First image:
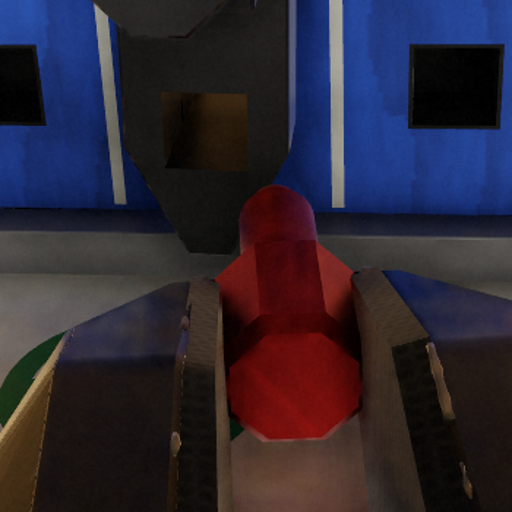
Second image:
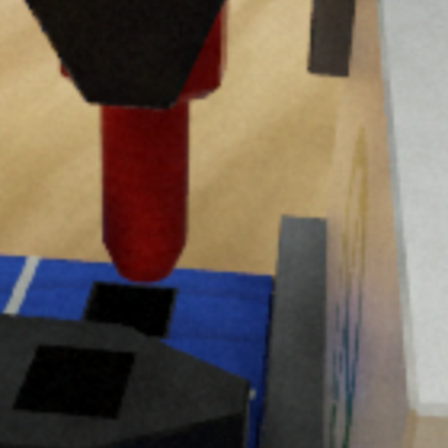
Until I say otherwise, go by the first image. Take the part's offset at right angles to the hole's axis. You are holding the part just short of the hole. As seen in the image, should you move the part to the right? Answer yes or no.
No
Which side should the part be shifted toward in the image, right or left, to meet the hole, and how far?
Left, 7.5 mm
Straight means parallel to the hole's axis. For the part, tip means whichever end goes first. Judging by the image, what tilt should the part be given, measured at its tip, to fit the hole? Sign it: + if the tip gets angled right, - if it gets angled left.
8.1°
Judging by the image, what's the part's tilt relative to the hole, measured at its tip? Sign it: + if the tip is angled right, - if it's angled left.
-8.1°
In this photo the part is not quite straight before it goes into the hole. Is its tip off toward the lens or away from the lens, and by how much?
Away from the lens, 2.7°
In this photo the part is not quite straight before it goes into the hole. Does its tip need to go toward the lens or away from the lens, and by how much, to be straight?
Toward the lens, 2.7°
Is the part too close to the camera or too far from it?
Too far
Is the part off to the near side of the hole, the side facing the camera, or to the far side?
far
